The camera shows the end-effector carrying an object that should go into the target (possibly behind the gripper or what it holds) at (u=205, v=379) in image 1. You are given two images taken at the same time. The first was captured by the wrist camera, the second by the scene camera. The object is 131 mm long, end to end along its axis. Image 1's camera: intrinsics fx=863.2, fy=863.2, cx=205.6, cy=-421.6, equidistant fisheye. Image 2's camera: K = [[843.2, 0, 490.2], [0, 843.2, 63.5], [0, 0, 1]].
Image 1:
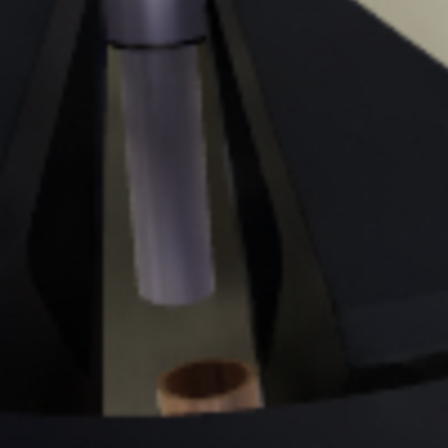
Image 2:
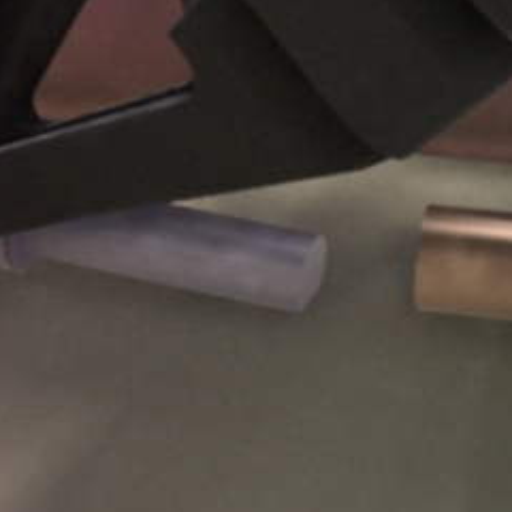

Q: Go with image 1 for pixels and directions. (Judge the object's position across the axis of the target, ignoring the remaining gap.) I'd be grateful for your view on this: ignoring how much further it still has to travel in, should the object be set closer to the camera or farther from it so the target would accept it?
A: closer

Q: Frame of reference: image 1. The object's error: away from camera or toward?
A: Away from the camera.

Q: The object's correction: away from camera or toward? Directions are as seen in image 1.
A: Toward the camera.

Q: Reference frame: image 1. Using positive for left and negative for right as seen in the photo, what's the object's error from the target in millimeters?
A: +1.7 mm

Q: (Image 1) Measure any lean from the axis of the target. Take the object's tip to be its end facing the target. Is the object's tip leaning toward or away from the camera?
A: It's leaning away from the camera.

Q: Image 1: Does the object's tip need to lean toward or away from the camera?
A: It needs to lean toward the camera.

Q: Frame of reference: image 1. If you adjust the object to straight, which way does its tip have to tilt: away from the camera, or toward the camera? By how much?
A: Toward the camera, 4 degrees

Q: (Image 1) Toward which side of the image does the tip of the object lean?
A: Left

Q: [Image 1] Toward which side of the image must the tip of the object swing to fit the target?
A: Right

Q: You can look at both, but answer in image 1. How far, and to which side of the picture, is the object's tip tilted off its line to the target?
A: 4° to the left
